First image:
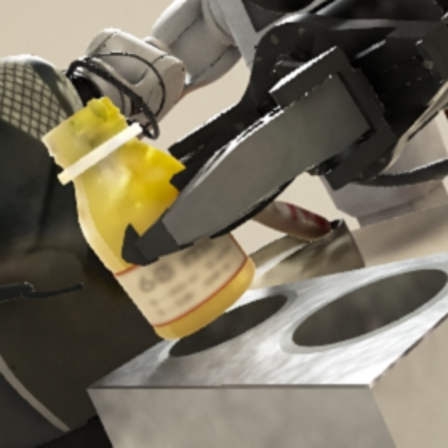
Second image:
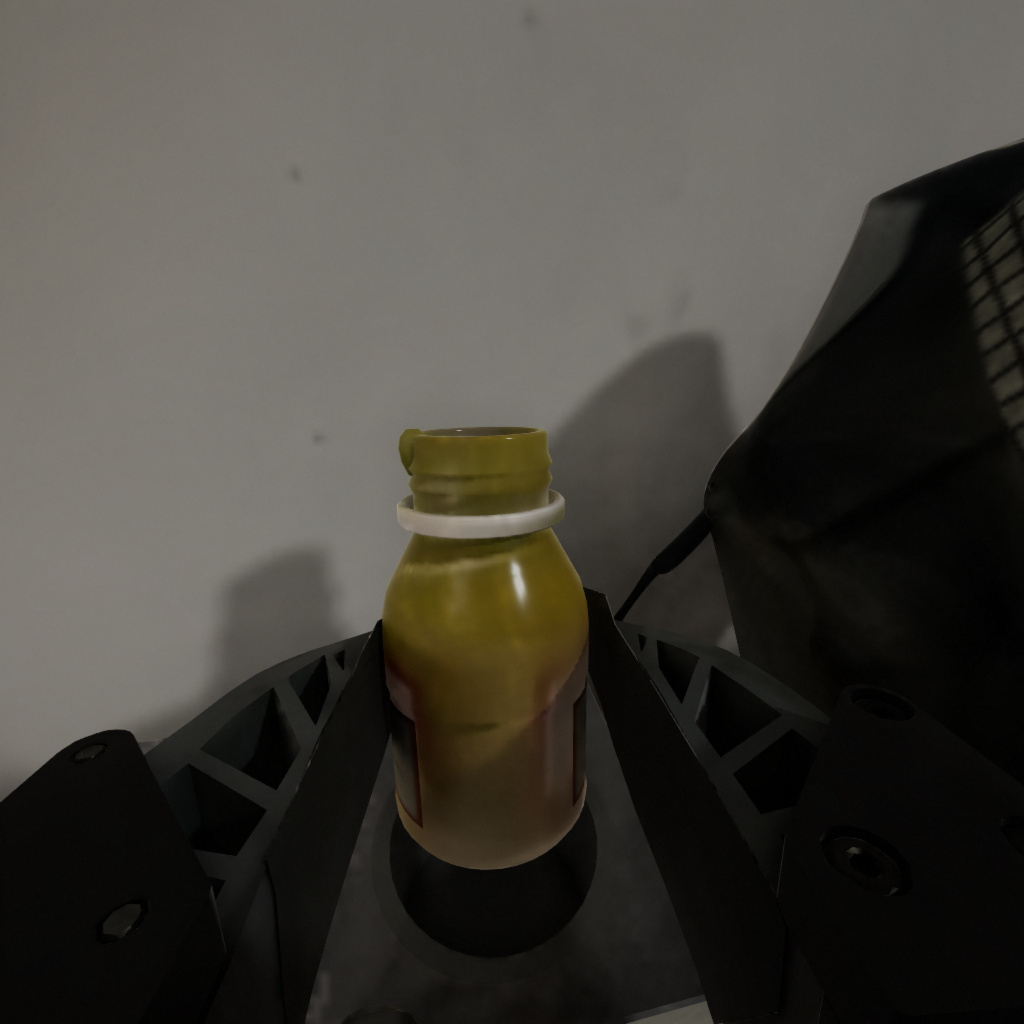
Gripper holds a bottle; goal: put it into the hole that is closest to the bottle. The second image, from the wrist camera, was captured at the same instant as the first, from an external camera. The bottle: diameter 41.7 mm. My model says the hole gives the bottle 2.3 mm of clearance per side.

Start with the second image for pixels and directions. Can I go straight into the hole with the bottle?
Not yet. Swing the bottle's top 13° nearer to the camera, pivoting on its bottom. Shift the bottle 2.9 mm nearer to the camera. Then guide it straight in.
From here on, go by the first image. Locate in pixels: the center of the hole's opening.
(228, 324)
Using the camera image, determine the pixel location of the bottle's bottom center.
(211, 304)
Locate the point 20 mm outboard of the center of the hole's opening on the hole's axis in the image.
(205, 273)
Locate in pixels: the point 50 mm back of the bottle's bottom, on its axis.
(128, 190)
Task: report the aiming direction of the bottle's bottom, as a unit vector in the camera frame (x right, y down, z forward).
[0.56, 0.81, 0.16]
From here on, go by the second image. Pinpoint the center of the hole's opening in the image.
(494, 831)
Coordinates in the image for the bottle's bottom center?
(492, 793)
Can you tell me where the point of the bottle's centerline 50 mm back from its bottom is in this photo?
(484, 583)
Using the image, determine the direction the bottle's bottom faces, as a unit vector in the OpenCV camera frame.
[0.02, 0.97, 0.23]
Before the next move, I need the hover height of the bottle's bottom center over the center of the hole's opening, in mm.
9.2 mm
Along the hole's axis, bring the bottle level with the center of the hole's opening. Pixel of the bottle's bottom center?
(492, 819)
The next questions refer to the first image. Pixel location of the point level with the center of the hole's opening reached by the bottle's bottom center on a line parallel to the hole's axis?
(222, 328)
